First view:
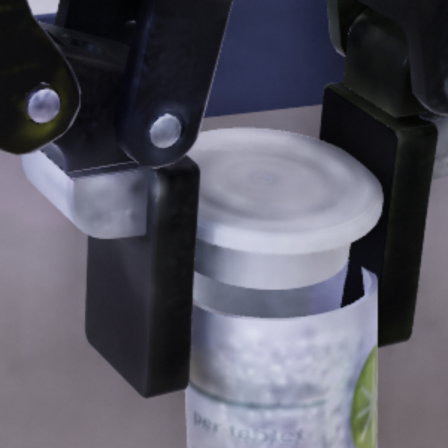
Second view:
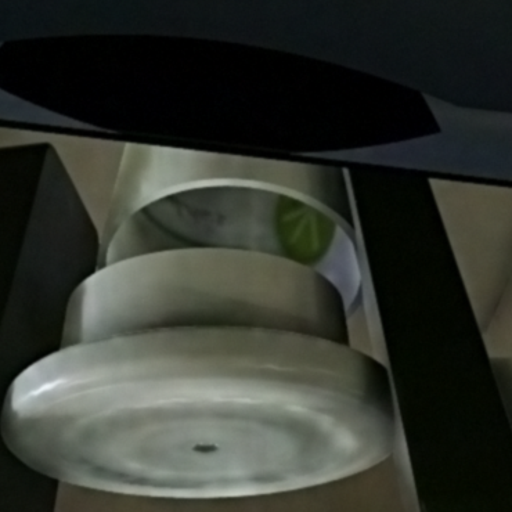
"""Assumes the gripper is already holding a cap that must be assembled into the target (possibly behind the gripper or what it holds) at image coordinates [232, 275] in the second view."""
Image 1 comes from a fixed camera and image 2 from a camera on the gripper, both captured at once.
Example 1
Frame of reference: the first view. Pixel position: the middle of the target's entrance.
(278, 282)
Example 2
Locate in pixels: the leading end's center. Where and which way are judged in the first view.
(258, 242)
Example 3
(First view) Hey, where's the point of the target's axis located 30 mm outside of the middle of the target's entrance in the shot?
(274, 90)
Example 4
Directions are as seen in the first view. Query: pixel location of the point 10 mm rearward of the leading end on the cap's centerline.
(264, 183)
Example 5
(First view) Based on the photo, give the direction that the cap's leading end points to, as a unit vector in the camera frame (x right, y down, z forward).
[-0.07, 0.85, 0.52]
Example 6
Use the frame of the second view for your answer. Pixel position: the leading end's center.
(206, 316)
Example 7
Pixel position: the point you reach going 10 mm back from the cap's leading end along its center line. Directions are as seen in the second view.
(205, 436)
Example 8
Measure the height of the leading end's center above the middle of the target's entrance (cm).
0.6 cm
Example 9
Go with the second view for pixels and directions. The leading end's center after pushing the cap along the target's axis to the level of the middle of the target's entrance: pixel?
(210, 263)
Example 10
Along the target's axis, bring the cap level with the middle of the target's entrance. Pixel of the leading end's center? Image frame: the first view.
(259, 280)
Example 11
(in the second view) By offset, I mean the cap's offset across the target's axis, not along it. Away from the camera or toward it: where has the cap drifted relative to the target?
Toward it
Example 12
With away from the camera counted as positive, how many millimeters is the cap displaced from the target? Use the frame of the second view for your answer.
-2 mm
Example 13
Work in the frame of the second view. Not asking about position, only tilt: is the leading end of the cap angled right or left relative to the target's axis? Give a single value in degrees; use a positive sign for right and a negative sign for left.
-4
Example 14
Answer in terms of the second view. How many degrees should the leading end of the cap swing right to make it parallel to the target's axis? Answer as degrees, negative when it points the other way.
4
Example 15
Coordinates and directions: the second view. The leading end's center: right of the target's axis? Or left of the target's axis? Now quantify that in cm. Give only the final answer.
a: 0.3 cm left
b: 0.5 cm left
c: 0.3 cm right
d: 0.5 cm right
a
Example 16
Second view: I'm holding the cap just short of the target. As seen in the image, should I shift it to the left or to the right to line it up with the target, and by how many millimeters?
To the right, 3 mm
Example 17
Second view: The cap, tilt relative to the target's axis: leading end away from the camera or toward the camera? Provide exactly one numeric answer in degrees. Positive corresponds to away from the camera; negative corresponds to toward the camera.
-10
